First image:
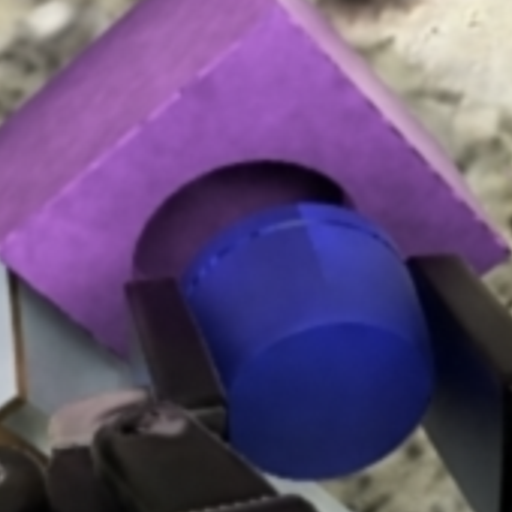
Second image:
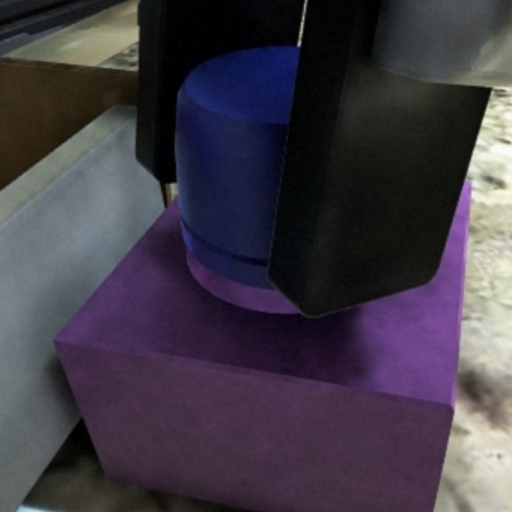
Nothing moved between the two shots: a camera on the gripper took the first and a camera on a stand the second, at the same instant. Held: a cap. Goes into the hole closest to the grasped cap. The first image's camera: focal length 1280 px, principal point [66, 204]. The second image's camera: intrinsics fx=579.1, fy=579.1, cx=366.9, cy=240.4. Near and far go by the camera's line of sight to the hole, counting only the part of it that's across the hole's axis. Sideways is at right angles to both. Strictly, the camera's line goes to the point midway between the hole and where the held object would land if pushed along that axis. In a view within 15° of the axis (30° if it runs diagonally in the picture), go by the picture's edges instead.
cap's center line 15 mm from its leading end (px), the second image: [293, 128]
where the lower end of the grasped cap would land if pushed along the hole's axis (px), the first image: [277, 271]
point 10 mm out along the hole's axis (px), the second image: [292, 187]
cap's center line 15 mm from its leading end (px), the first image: [314, 370]

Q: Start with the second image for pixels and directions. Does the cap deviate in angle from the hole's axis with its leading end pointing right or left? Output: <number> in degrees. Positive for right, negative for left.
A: 0
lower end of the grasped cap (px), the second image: [297, 223]

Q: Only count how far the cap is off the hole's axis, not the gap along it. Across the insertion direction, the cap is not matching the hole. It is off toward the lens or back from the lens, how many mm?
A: Toward the lens, 4 mm.

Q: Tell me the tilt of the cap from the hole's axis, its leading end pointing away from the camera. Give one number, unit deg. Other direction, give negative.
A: 0

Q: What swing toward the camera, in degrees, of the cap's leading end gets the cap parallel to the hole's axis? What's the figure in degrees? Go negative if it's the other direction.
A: 0
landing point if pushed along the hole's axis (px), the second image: [298, 259]
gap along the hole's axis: 6 mm
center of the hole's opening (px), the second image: [294, 242]
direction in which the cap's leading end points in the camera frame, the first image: [-0.08, -0.53, 0.84]
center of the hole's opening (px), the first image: [249, 262]
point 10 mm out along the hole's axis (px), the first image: [264, 305]
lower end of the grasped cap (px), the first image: [287, 298]

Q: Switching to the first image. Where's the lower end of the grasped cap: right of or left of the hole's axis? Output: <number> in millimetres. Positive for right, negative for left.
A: 3
